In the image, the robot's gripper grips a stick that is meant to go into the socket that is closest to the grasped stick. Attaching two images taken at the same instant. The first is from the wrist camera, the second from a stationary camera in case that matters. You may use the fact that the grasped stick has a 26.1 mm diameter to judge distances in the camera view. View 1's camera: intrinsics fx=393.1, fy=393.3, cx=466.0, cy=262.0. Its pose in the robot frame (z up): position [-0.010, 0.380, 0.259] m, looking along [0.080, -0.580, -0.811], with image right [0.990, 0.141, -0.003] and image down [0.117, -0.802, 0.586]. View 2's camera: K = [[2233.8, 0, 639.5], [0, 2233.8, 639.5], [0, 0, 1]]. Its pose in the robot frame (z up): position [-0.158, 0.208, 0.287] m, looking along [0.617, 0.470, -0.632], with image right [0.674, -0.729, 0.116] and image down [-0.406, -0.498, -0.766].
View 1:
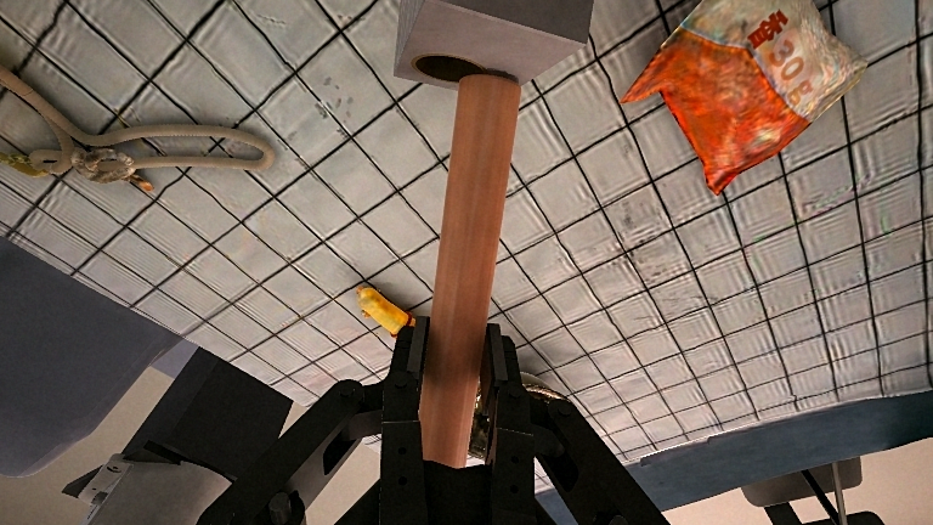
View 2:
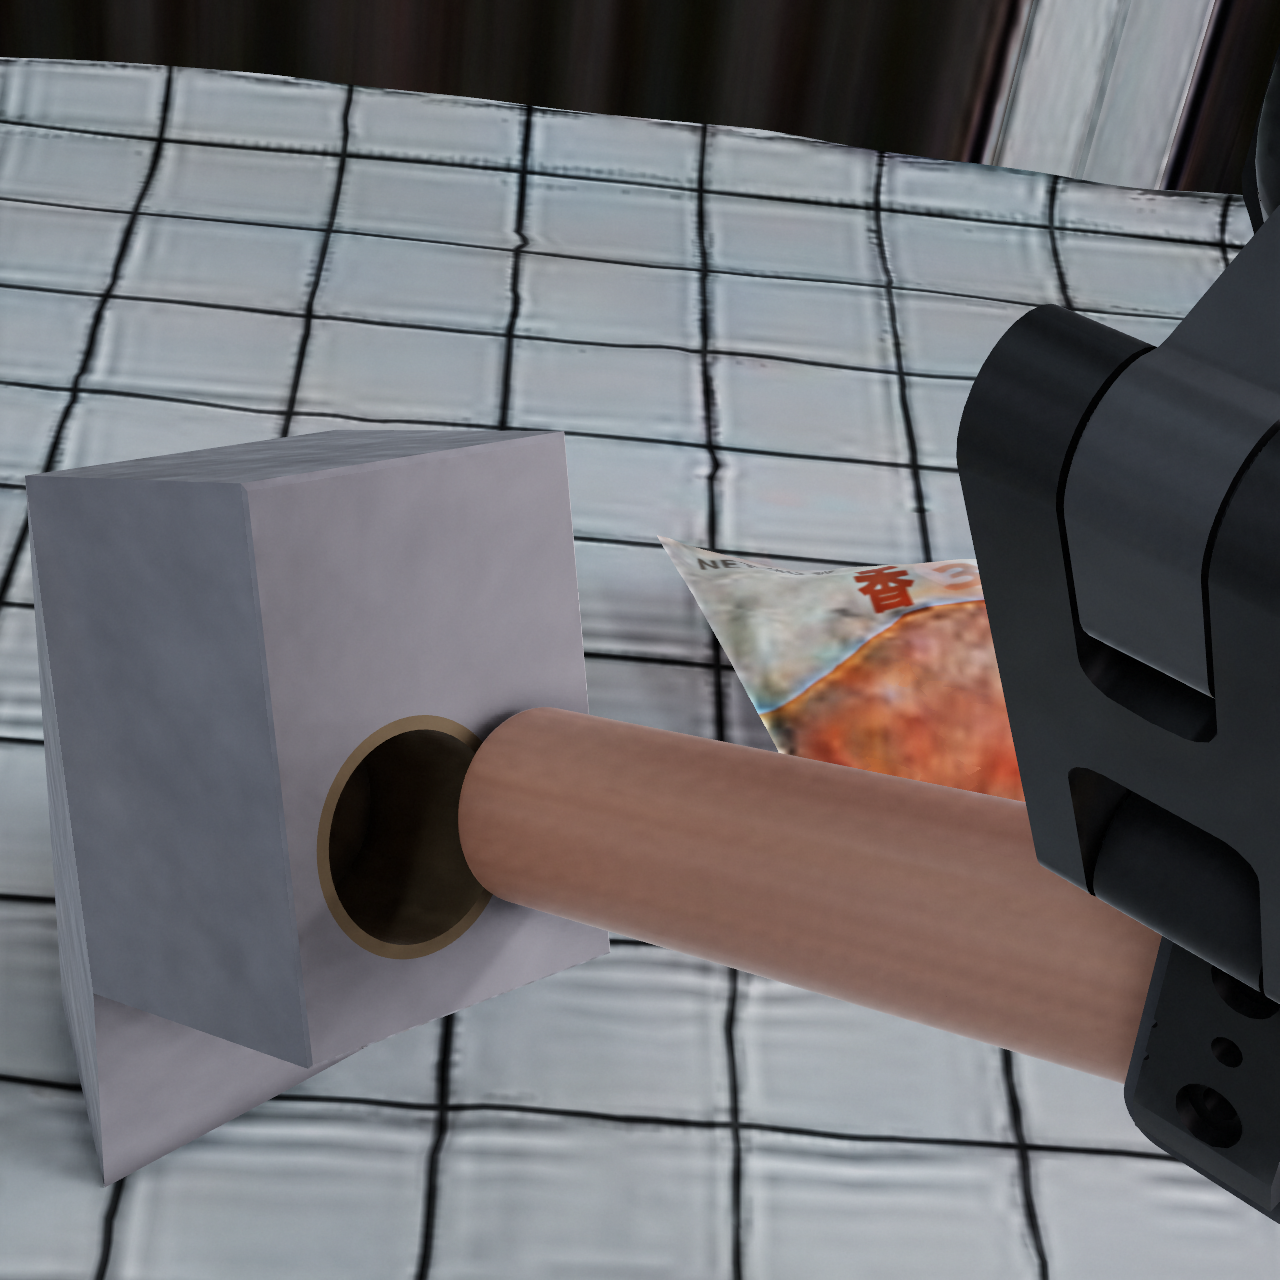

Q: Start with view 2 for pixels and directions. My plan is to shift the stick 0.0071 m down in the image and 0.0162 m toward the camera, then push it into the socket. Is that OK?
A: No. Swing the stick's back end 2 degrees up in the image, pivoting on its leading end. Then make that move, and slide it straight in.
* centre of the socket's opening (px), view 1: [449, 70]
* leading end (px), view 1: [490, 83]
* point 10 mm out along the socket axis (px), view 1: [446, 95]
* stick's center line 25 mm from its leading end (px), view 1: [482, 145]
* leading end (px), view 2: [528, 803]
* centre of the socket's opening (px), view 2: [417, 837]
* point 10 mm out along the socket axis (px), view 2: [467, 848]
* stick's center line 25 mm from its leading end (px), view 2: [663, 837]
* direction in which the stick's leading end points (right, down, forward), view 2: [-0.70, -0.11, 0.70]
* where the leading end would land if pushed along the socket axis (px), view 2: [521, 802]
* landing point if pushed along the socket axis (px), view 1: [491, 79]
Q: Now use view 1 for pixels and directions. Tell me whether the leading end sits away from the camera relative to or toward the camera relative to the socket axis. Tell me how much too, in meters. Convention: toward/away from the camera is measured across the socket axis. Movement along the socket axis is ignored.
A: 0.0044 m away
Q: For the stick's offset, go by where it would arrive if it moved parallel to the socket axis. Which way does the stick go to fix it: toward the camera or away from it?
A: Toward the camera, 4.4 mm.
